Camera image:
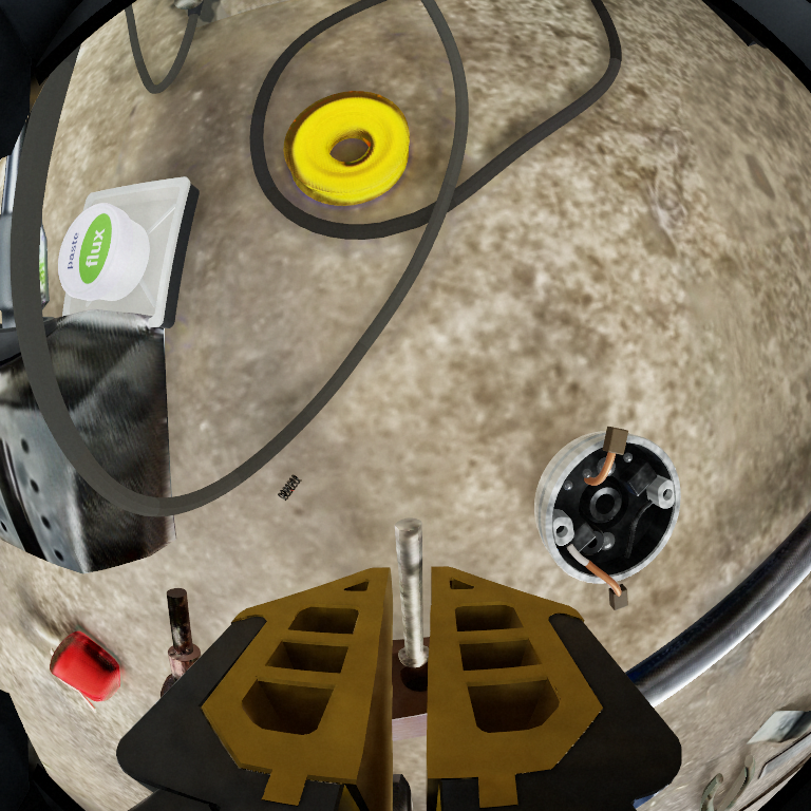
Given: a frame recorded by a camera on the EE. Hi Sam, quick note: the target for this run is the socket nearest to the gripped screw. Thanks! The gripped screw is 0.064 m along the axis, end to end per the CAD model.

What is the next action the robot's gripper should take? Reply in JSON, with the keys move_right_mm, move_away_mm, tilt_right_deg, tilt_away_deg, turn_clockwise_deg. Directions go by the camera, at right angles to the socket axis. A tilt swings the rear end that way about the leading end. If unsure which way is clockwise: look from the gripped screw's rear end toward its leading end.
{"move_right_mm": 1.4, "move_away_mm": -5.4, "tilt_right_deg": -1, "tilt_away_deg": -2, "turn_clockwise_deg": 0}
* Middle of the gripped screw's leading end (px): [414, 657]
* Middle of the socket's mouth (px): [421, 676]
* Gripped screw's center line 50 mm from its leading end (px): [410, 567]
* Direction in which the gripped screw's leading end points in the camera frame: [0.04, 0.85, 0.52]
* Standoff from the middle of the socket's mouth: 3.3 mm
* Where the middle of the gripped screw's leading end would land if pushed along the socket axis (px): [415, 661]
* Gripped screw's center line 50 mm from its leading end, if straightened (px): [406, 572]
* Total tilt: 2°
